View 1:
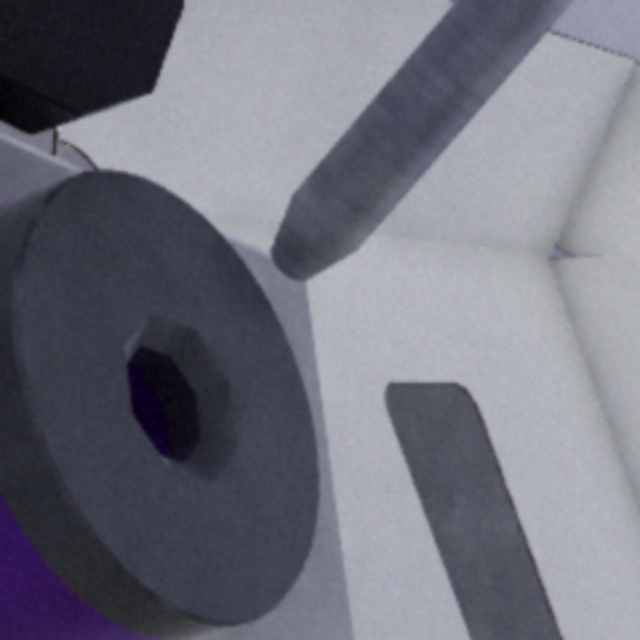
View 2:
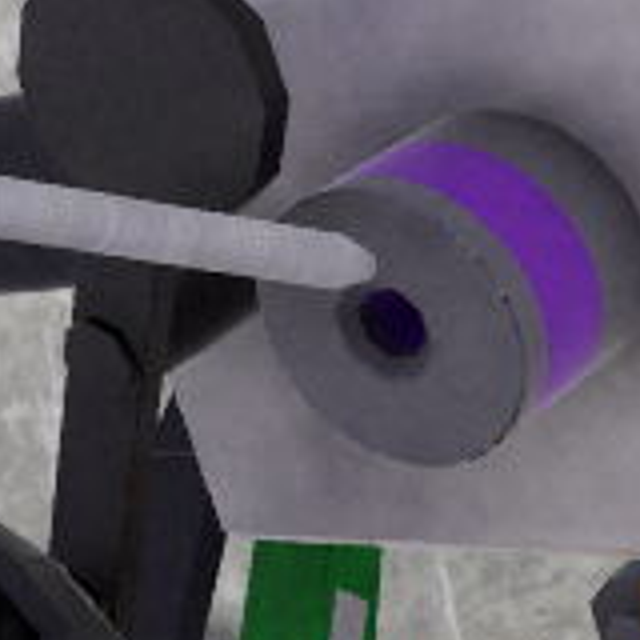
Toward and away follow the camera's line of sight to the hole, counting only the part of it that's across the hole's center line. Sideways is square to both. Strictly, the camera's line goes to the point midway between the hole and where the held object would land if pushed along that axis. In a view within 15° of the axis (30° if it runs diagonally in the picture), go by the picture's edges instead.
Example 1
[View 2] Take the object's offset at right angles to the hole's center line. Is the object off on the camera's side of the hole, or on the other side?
the camera's side
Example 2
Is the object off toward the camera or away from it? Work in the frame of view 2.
toward
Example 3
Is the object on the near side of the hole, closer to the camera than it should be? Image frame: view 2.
Yes
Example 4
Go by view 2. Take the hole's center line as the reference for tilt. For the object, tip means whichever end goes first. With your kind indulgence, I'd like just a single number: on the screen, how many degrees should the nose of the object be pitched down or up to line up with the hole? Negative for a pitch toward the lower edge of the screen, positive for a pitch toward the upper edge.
+28°
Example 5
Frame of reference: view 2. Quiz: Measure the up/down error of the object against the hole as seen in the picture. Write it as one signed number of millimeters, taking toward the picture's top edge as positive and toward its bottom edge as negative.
+5 mm
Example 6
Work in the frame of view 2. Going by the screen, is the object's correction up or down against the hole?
The correction is down on the screen.
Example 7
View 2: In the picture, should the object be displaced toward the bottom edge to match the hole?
Yes
